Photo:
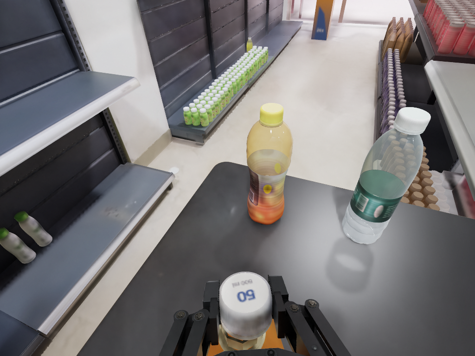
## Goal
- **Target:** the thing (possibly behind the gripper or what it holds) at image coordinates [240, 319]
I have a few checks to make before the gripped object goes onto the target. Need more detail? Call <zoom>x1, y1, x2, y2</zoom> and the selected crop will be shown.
<zoom>190, 256, 290, 356</zoom>
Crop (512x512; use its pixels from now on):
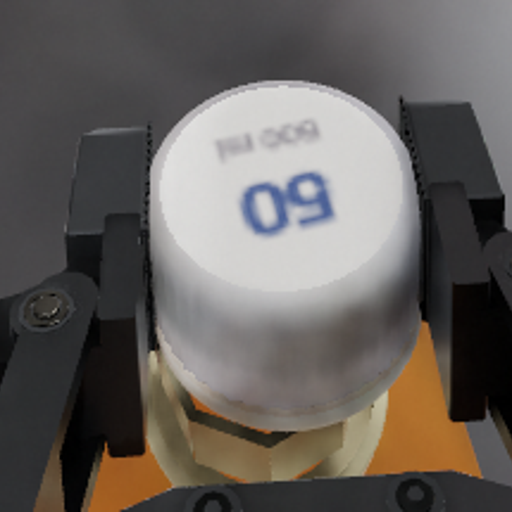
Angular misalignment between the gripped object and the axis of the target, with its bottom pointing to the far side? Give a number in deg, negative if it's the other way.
-15
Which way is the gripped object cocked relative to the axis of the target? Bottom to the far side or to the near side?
Near side
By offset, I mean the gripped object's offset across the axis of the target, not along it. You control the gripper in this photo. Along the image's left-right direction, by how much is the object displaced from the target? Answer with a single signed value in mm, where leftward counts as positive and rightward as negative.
-3.6 mm
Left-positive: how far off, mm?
-3.6 mm
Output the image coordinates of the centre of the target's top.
(259, 327)
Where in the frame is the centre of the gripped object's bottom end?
(287, 298)
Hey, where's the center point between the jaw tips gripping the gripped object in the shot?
(276, 156)
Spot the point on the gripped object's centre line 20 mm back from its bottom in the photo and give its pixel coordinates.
(281, 184)
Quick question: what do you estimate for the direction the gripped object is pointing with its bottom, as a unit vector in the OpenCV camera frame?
[0.05, 0.89, 0.46]
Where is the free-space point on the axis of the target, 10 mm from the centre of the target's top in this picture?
(257, 296)
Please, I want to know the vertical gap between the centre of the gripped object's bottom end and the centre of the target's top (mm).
8.3 mm
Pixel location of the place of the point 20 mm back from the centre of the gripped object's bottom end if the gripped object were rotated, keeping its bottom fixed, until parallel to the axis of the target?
(285, 229)
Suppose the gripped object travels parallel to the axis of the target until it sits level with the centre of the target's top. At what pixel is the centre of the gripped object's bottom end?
(288, 323)
